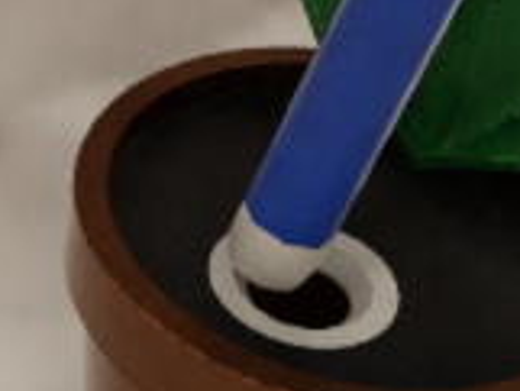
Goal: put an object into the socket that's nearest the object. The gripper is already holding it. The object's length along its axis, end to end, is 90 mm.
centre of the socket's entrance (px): (303, 280)

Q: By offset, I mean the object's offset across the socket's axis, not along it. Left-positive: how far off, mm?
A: 5 mm
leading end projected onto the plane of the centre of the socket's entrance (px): (259, 287)
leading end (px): (264, 267)

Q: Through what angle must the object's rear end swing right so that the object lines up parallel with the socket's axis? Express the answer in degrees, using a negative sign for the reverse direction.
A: -10

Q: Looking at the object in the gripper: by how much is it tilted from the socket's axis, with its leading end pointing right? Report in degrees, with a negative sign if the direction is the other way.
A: -10

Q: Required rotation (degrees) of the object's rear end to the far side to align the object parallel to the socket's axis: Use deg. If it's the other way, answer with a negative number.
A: -9
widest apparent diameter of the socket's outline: 132 px
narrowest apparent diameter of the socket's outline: 84 px
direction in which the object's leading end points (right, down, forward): [-0.30, 0.77, 0.56]

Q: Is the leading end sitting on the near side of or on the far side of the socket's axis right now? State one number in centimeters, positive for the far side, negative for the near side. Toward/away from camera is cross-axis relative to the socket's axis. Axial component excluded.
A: -0.3
